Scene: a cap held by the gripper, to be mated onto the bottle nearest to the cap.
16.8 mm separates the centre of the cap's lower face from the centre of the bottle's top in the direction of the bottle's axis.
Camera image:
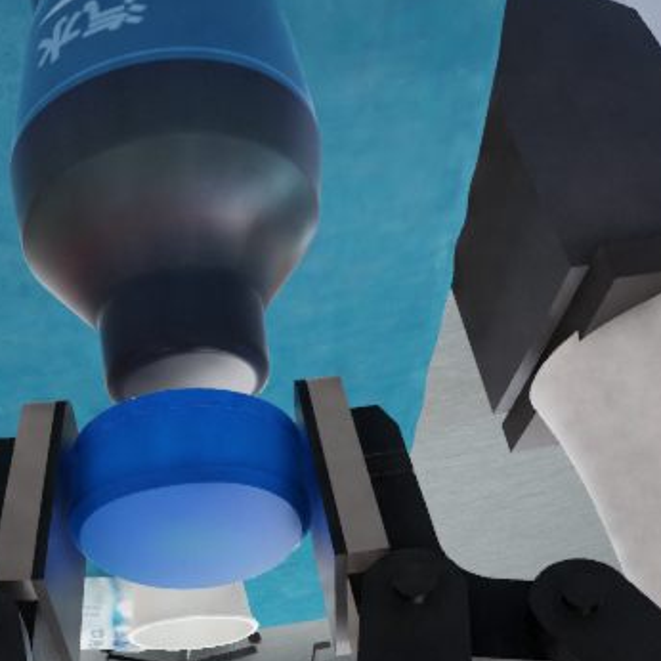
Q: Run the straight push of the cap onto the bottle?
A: Not yet. Swing the cap's tail end 11° farther from the camera, pivoting on its leading end. Move the cap 1.5 mm right and 8.6 mm farther from the camera. Then slide it straight on.
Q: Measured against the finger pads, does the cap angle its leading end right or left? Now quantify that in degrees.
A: 0°
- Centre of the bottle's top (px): x=188, y=389
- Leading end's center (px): x=187, y=457
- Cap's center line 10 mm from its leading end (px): x=191, y=511
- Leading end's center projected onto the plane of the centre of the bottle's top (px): x=176, y=363
